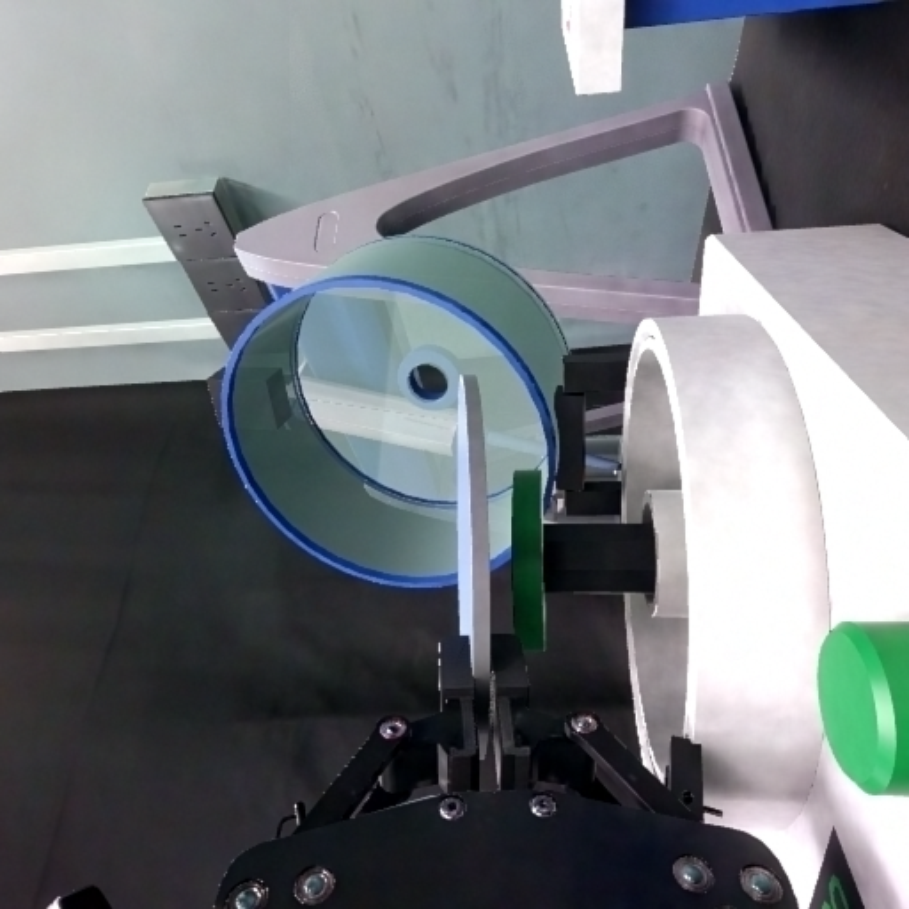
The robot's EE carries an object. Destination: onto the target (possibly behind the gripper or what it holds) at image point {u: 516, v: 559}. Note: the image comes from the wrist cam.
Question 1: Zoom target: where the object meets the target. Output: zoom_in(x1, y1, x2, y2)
zoom_in(220, 349, 780, 909)
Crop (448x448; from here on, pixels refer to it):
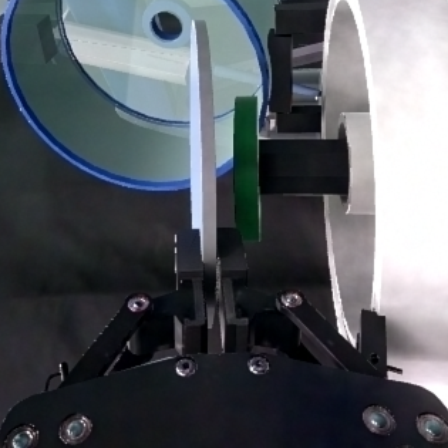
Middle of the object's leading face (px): (205,167)
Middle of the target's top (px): (237,167)
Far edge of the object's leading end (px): (199,167)
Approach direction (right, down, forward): [0.99, -0.02, -0.14]
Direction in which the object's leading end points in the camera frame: [1.00, -0.01, 0.02]
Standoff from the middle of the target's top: 11.8 mm
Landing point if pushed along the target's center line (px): (237,167)

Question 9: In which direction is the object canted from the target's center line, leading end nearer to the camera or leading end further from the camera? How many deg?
Further, 9 deg

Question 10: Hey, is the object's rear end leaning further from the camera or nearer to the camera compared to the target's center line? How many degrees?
Nearer, 9 deg

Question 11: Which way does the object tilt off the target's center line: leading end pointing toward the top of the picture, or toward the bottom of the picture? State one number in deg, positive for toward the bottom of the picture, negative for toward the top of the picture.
-1

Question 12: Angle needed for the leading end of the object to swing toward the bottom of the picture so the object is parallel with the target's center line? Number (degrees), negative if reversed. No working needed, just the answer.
1
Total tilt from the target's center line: 9 deg
